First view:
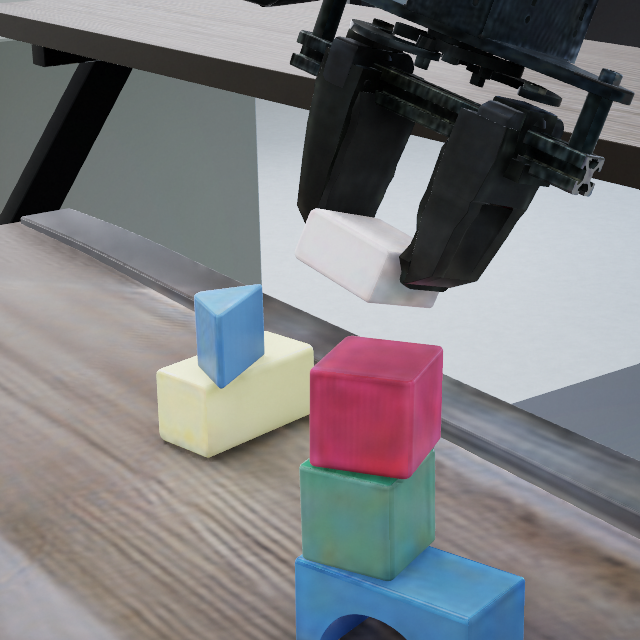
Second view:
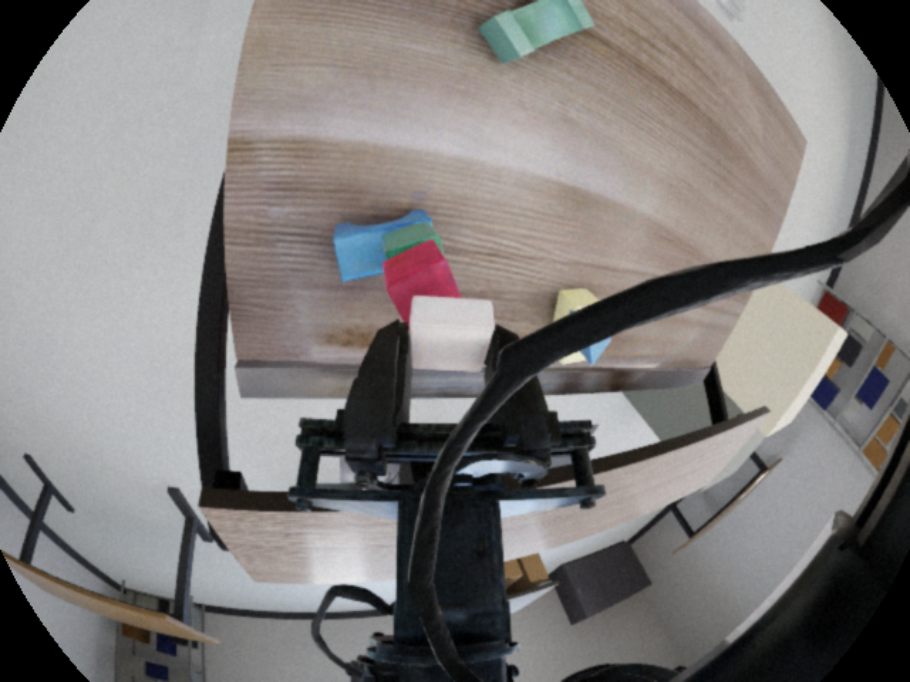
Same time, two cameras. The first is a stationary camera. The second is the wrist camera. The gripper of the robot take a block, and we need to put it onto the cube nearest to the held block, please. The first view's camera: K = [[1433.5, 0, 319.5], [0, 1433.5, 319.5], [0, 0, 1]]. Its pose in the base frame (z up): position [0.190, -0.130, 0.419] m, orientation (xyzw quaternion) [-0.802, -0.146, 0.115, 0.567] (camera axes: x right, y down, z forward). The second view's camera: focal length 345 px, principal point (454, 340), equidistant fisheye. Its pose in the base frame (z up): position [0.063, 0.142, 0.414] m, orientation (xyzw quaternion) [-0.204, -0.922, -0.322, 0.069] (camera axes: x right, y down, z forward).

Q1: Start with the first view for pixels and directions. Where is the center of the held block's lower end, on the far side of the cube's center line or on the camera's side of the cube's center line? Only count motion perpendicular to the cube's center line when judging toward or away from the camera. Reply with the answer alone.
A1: Far side
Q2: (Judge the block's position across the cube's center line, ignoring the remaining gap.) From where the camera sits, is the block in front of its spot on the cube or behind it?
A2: behind
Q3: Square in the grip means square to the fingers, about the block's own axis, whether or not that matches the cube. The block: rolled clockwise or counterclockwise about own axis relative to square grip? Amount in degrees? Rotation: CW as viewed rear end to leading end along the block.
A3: Clockwise, 1 degree
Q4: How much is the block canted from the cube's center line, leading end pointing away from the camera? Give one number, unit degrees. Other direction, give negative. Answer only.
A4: -4
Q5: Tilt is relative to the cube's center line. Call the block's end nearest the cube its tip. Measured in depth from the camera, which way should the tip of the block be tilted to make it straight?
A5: Away from the camera
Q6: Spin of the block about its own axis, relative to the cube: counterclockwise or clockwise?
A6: Clockwise
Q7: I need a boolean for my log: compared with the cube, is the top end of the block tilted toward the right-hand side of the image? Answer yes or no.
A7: yes
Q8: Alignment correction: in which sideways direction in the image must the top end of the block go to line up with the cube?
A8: Left
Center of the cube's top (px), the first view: (377, 356)
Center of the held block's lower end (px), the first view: (362, 283)
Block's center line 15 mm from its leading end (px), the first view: (382, 233)
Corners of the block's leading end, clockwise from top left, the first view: (290, 256), (357, 264), (433, 310), (368, 304)
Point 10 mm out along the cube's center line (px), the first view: (377, 322)
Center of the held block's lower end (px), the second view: (449, 321)
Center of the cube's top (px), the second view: (428, 300)
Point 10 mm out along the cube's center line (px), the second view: (432, 310)
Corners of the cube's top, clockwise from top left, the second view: (384, 287), (446, 258), (468, 311), (412, 337)
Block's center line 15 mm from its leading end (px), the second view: (449, 351)
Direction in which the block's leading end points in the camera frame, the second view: [0.00, -0.80, 0.60]
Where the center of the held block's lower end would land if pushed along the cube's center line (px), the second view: (438, 298)
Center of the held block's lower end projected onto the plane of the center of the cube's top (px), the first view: (363, 352)
